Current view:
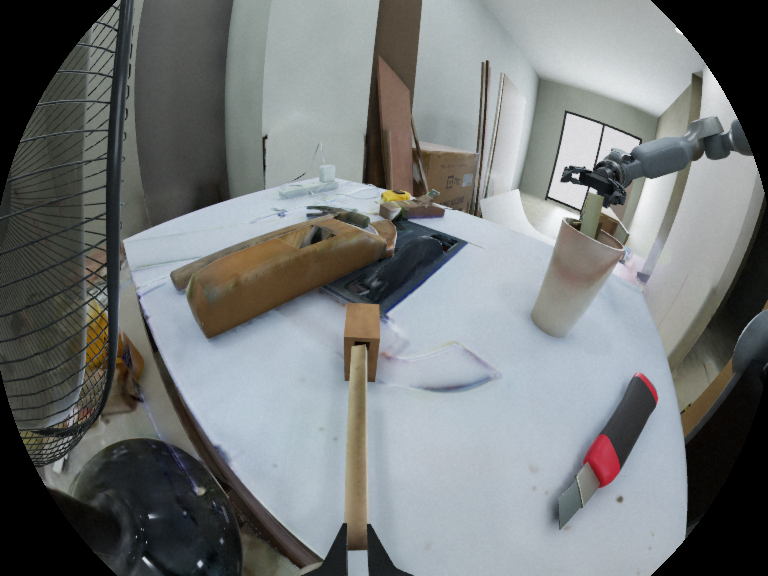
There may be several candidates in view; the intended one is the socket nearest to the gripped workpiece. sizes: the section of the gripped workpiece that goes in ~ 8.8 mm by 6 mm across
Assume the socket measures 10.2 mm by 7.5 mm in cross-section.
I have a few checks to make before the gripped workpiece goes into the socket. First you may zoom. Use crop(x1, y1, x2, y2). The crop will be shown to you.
crop(320, 280, 420, 380)
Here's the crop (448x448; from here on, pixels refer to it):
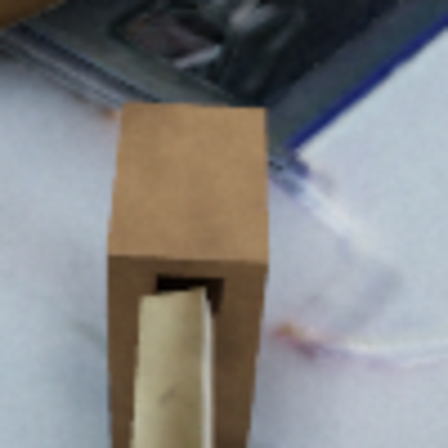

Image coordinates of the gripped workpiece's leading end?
(176, 307)

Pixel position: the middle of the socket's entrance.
(188, 293)

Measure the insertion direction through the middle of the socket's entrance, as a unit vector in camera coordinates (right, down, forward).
[-0.03, -0.57, 0.82]

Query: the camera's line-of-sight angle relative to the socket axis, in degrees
47°

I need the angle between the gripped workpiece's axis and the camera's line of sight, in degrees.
44°

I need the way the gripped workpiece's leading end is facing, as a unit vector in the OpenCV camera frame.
[-0.05, -0.52, 0.85]

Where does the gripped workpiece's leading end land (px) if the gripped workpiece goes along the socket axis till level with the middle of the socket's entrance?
(179, 247)

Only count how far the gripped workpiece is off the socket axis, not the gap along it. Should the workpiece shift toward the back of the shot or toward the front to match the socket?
Toward the back

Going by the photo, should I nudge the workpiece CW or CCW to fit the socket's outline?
Nudge it 15° CW.

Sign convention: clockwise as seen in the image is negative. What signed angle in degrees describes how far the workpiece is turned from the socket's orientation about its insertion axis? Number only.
15

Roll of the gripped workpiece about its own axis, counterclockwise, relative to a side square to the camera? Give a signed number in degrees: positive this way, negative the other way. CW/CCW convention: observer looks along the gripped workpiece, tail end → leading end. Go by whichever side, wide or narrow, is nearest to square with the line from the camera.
+14

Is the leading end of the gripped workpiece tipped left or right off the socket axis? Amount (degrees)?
left, 1°
